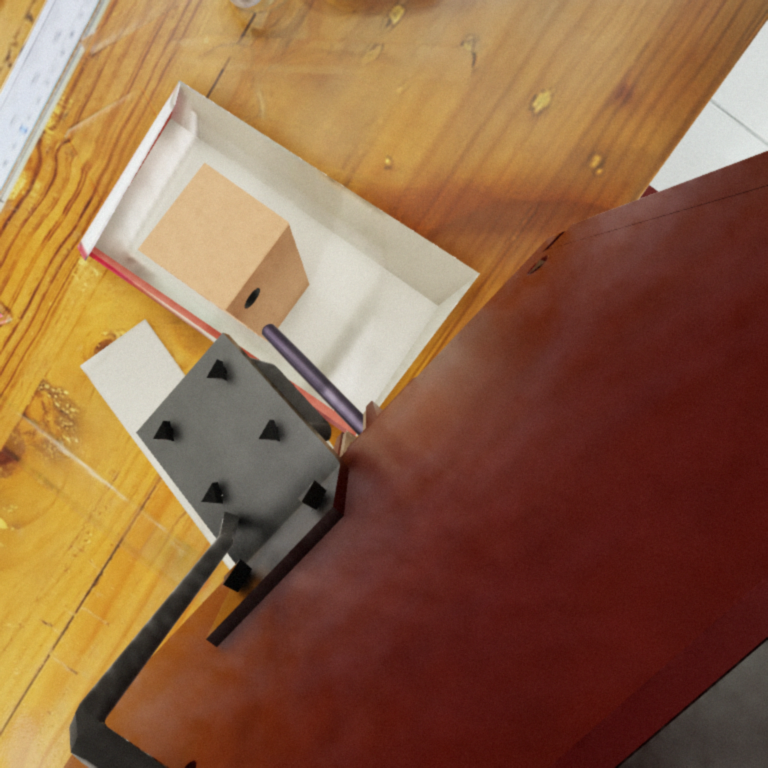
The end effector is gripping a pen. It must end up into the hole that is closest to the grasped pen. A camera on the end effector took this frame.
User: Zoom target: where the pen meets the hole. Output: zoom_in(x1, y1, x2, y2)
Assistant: zoom_in(200, 250, 330, 380)
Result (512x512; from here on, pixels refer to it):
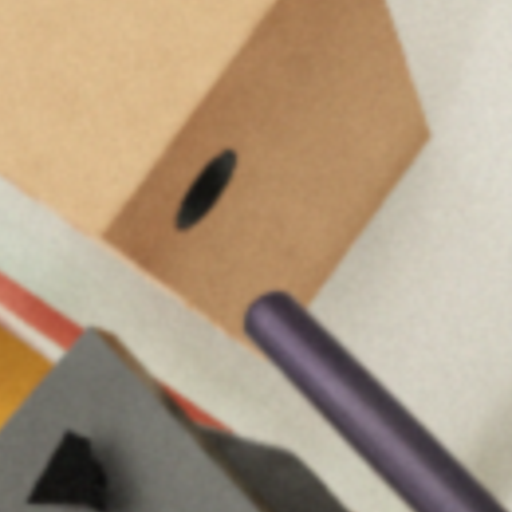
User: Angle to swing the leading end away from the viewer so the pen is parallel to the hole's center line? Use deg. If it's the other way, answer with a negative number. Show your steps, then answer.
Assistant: If it were straight, the pen would be seen about 76° from end-on
It's seen about 63° from end-on
Its tail end leans 76 - 63 = 13° toward the viewer, so its leading end points away from the viewer
=> -13
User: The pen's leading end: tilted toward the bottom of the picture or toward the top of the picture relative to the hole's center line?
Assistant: Up
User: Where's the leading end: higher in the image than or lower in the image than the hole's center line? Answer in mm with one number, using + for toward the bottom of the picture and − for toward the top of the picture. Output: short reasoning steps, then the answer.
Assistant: Leading end at (262, 308), hole at (206, 190)
Gap along the axis ≈ 11.9 mm
Pushed straight in, it lands at (169, 243)
Its miss has a component of 64.6 px toward the bottom of the picture
Scale that way ≈ 9.47 px/mm
Offset = 64.6 / 9.47 = 6.8 mm
=> 6.8
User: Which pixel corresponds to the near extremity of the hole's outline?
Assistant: (195, 182)
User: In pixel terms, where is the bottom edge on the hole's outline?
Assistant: (181, 225)
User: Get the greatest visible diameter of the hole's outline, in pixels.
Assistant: 85 px
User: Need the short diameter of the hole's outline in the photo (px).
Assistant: 26 px
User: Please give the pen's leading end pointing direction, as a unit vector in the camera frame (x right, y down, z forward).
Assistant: [-0.70, -0.69, 0.21]
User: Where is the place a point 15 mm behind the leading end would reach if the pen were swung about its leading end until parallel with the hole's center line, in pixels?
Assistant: (379, 389)
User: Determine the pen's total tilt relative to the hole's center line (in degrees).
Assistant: 17°
